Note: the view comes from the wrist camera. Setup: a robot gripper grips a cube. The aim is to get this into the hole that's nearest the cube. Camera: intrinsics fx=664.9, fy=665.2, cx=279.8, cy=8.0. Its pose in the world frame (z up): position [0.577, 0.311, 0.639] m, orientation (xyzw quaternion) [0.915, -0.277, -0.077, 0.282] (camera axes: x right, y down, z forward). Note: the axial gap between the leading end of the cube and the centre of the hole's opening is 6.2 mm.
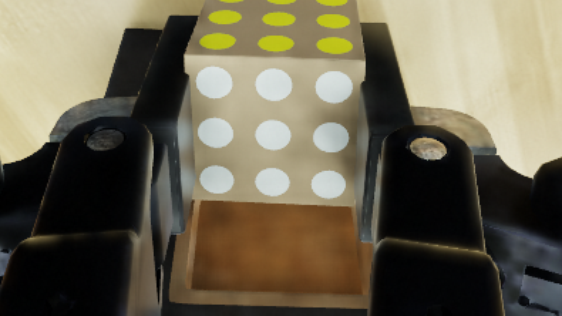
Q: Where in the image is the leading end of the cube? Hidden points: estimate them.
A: [276, 155]
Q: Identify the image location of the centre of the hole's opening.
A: [283, 210]
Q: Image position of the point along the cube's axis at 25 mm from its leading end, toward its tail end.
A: [278, 41]
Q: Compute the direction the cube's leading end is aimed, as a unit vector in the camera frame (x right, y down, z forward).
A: [-0.02, 0.92, 0.40]
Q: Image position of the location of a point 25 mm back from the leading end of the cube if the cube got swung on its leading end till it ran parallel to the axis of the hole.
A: [286, 55]
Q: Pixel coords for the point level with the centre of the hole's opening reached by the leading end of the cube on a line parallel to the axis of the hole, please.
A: [274, 176]
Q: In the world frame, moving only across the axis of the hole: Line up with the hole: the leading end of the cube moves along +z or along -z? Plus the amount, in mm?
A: +z, 8 mm
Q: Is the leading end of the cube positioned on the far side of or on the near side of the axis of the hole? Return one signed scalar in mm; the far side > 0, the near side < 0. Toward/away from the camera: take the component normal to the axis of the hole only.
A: +8
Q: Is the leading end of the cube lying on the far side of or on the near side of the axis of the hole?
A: Far side
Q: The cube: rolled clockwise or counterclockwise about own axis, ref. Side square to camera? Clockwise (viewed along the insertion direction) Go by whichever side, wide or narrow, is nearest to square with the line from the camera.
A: Clockwise
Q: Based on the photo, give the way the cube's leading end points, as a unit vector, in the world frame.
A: [-0.56, -0.81, 0.18]
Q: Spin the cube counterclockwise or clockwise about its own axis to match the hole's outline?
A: Counterclockwise
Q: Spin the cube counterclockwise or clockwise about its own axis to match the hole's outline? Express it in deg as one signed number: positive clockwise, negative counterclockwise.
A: -4.2
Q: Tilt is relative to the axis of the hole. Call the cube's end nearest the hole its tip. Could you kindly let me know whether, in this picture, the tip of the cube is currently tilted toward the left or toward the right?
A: The tip is tilted toward the right.
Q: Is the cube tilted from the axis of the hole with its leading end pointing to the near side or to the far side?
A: Near side
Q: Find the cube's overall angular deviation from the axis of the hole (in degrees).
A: 10.7 deg
